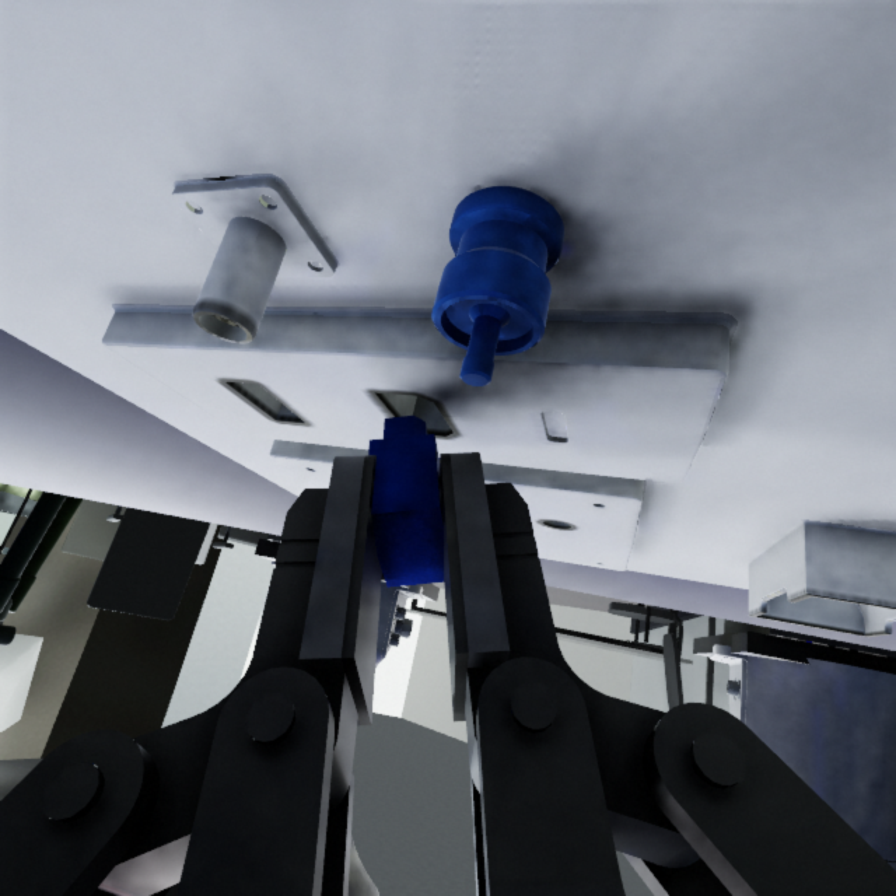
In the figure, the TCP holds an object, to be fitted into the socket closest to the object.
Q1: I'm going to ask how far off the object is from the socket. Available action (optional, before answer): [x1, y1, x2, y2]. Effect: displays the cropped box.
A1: [200, 340, 480, 620]
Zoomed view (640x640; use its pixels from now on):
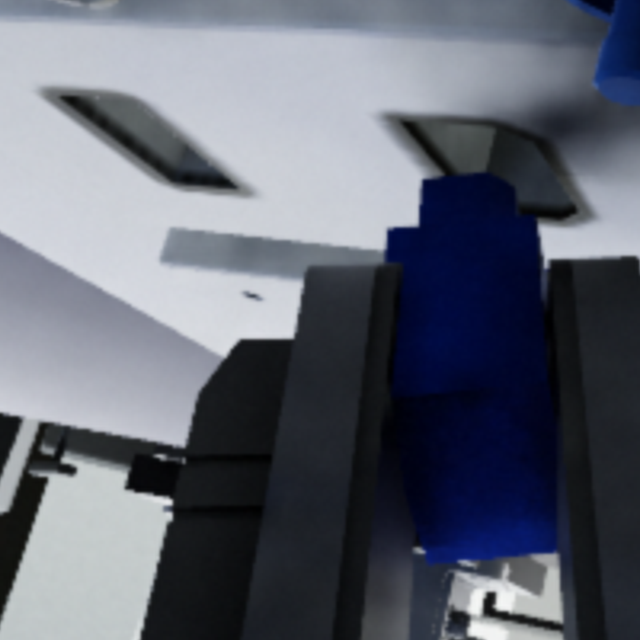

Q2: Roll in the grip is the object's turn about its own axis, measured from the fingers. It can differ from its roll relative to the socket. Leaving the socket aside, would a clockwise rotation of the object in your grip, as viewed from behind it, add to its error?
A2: No

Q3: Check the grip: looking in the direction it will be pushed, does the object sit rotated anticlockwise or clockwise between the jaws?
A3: It sits rotated anticlockwise between the jaws.

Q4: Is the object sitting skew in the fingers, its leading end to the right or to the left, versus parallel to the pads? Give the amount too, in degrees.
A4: 1° left

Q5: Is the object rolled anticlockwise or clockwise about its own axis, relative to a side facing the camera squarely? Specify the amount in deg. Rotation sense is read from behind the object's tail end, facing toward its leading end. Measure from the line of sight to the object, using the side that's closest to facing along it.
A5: 8° anticlockwise

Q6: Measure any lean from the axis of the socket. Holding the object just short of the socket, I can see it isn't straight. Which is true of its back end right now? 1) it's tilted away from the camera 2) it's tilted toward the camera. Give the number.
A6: 2

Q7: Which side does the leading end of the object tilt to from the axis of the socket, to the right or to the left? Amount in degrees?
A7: 10° left

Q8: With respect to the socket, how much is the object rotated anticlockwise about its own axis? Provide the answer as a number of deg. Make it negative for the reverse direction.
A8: -8

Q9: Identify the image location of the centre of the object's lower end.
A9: (480, 244)

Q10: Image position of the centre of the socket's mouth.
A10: (497, 175)

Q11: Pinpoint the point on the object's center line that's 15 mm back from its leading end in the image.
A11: (482, 371)

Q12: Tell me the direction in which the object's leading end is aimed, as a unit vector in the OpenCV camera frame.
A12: [-0.06, -0.68, 0.73]

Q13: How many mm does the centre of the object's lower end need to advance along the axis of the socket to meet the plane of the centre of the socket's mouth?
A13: 6.8 mm

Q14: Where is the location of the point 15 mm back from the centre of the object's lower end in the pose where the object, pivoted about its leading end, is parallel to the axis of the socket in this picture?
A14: (441, 406)

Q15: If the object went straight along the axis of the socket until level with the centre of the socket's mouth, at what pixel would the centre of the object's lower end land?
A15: (497, 175)

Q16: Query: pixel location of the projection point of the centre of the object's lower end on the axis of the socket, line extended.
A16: (481, 244)
